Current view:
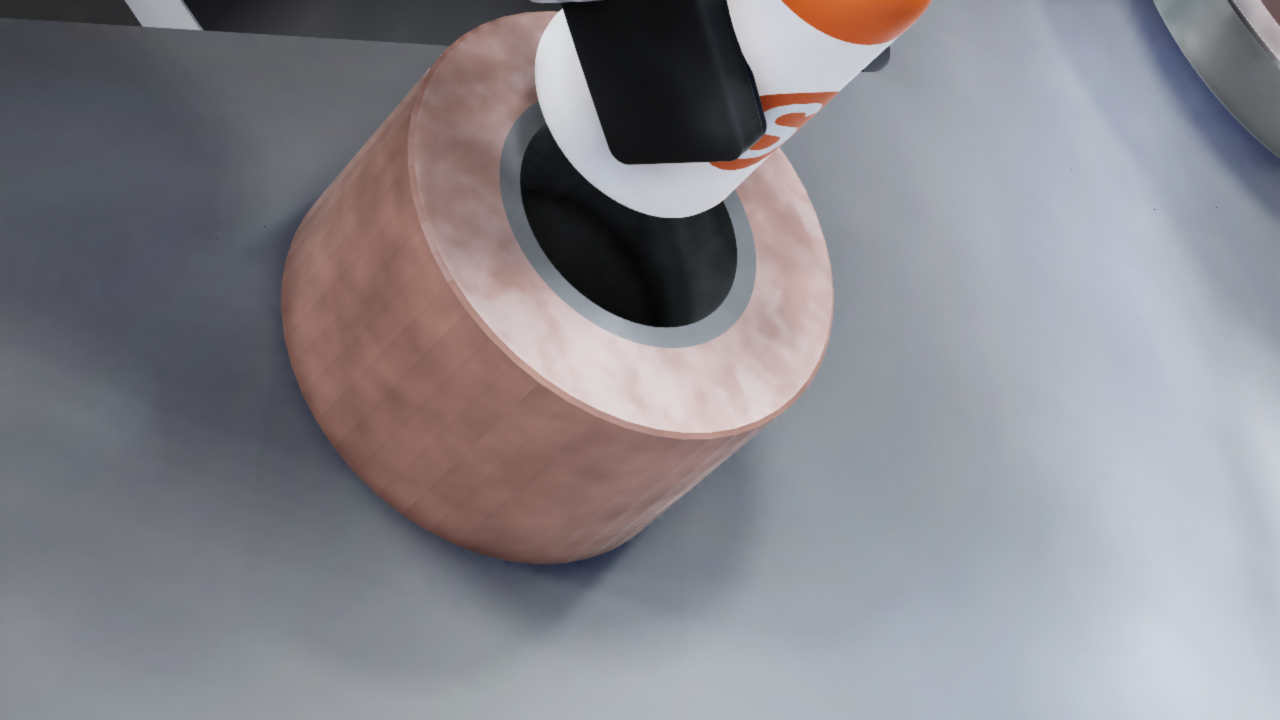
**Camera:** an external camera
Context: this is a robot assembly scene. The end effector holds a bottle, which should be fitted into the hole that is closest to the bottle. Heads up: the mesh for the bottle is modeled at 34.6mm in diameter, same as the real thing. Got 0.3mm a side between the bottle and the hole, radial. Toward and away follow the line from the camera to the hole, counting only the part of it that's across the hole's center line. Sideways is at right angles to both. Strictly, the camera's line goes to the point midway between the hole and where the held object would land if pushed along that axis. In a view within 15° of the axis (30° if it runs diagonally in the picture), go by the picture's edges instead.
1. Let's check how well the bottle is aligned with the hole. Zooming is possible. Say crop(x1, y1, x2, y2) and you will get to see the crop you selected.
crop(340, 0, 830, 490)
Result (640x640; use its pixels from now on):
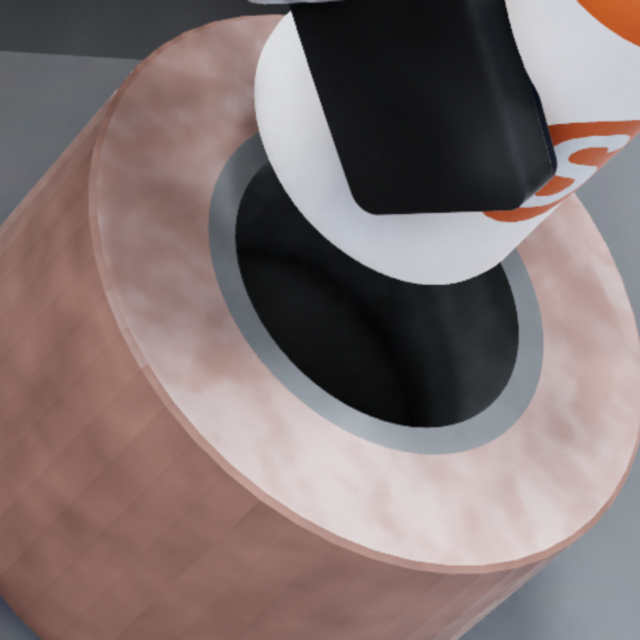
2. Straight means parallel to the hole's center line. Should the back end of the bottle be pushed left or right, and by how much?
Left, 4°
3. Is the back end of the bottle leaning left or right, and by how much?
Right, 4°
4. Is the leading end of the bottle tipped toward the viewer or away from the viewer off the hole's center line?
away
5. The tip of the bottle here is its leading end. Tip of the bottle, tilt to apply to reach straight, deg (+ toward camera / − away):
2°
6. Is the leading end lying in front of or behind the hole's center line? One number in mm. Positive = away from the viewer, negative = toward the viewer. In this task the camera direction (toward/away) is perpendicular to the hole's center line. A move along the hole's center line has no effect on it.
7.1
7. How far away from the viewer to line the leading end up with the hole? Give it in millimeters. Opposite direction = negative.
-7.1
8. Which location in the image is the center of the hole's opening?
(379, 282)
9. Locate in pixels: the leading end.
(384, 146)
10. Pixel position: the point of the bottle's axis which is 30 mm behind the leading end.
(547, 7)
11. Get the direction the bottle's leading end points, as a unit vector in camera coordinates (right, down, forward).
[-0.55, 0.40, 0.73]
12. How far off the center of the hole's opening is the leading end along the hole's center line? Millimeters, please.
8.0 mm
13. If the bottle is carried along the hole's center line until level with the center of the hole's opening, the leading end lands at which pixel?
(346, 185)
